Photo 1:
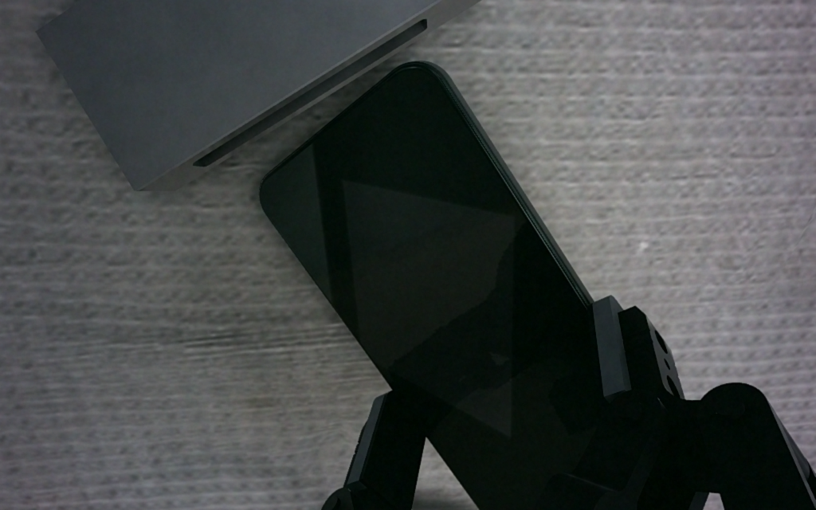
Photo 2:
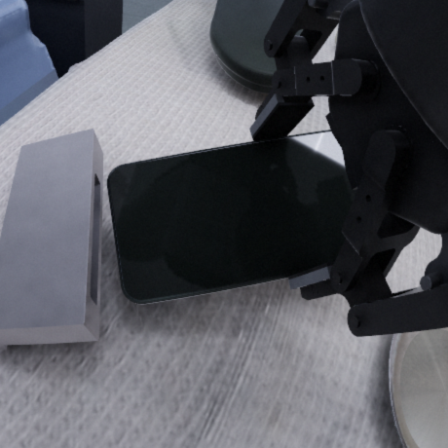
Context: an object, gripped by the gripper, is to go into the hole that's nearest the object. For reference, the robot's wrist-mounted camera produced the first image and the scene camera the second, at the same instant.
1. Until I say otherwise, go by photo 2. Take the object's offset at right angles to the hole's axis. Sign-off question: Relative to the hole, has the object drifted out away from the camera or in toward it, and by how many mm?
Out away from the camera, 4 mm
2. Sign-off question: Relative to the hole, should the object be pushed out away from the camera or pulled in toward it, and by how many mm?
In toward the camera, 4 mm
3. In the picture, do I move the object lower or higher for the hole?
Move it higher in the picture.
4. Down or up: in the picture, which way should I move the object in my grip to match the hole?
up
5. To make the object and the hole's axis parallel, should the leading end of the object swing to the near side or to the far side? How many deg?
Far side, 6.1°
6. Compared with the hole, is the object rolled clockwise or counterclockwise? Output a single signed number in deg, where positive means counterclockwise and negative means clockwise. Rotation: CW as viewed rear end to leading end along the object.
22.4
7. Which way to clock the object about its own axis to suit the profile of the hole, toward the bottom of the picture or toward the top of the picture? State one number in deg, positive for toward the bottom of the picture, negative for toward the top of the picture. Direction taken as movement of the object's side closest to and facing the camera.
-22.4
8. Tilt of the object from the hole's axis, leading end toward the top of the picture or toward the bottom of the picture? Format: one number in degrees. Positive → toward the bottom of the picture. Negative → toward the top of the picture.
0.4
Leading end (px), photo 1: (328, 123)
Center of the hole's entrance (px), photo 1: (309, 96)
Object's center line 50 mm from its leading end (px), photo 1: (422, 258)
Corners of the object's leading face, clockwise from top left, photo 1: (254, 182), (406, 57), (415, 55), (267, 176)
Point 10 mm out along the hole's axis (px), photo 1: (327, 126)
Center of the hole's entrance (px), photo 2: (96, 232)
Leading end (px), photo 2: (114, 234)
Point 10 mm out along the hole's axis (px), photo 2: (114, 229)
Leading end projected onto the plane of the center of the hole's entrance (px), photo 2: (98, 237)
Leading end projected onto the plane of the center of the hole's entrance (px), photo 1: (314, 99)
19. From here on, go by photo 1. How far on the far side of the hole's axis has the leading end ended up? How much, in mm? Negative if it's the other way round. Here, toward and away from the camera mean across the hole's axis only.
5
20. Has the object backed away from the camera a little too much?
Yes
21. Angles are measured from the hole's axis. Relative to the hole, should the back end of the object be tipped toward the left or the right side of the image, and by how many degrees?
Toward the left side, 4.5 degrees
